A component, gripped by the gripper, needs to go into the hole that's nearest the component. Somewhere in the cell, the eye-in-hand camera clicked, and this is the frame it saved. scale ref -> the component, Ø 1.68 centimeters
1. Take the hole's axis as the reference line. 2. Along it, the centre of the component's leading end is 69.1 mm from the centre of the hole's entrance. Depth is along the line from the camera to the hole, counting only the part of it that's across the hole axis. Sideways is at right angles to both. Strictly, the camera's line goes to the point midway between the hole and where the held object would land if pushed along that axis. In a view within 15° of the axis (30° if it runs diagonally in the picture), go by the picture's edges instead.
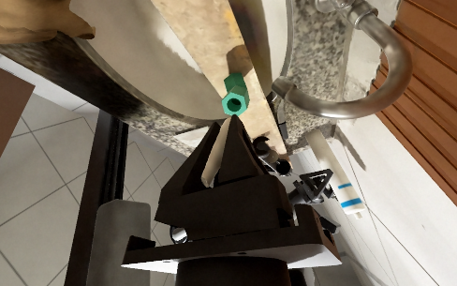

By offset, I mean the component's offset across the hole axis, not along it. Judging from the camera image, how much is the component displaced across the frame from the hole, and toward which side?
8.3 mm toward the right

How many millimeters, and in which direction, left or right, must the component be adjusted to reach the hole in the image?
8.3 mm, left

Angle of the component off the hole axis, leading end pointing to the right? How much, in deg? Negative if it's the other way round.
1.2

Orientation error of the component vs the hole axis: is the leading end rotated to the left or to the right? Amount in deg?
1.2° right

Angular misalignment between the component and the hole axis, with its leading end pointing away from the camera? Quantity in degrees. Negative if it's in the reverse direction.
0.3

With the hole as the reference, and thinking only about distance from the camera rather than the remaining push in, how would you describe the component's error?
Closer to the camera than the target

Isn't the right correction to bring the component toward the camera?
No

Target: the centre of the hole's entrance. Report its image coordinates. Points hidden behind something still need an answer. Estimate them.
x=234, y=105

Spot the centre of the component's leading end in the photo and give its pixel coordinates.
x=232, y=125

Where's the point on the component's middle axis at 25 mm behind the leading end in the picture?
x=226, y=137

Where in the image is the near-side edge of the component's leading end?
x=236, y=118

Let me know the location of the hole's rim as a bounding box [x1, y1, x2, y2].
[226, 98, 241, 111]

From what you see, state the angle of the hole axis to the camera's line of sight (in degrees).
20.5

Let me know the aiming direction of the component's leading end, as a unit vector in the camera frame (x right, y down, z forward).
[0.23, -0.34, 0.91]
